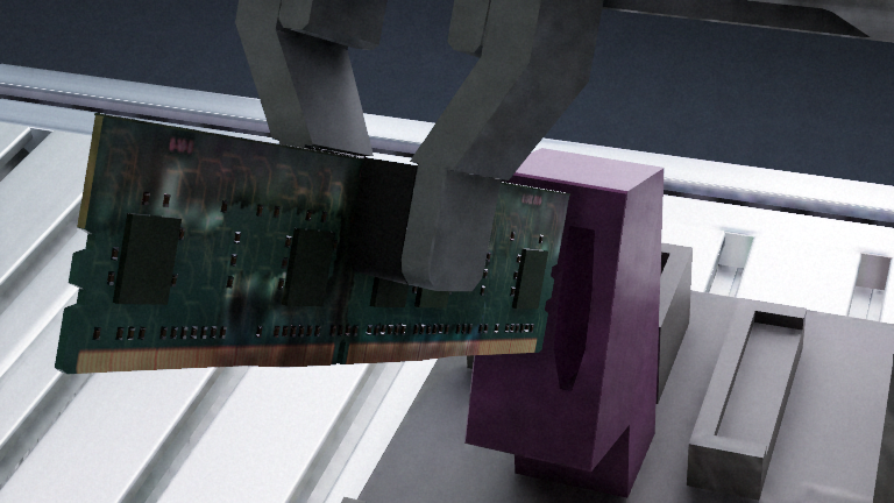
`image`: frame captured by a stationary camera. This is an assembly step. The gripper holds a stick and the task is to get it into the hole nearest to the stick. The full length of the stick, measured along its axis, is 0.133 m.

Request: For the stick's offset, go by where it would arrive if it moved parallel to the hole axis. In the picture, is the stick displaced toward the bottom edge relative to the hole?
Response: No
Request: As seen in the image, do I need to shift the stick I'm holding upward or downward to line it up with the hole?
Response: downward
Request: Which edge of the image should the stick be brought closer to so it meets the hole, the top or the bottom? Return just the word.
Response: bottom
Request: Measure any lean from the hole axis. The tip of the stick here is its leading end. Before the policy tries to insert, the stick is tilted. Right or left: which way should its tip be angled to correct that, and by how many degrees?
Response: Left, 9 degrees
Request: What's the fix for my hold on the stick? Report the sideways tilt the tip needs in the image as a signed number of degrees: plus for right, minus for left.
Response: -9°
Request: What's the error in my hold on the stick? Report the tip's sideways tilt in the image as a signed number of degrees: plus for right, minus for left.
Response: 9°
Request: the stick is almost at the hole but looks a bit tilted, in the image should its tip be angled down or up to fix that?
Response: its tip should be angled up.
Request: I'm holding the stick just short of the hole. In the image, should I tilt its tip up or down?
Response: Up
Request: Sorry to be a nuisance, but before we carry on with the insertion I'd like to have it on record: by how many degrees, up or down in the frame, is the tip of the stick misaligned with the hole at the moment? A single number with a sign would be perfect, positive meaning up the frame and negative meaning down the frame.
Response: -12°
